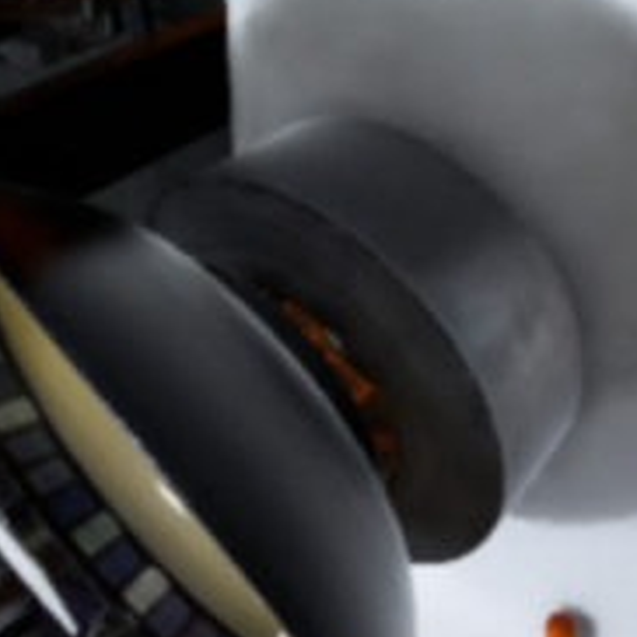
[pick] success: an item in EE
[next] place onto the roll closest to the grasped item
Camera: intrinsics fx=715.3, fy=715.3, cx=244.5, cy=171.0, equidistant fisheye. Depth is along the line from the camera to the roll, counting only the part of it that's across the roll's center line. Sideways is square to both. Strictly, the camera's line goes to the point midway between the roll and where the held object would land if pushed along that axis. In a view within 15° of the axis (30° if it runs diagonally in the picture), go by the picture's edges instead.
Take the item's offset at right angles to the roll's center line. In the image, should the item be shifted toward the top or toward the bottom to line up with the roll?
Toward the bottom
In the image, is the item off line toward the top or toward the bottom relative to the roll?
Toward the top
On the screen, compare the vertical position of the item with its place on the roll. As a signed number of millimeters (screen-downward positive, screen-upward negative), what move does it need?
+7.5 mm
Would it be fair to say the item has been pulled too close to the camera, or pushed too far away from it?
pulled
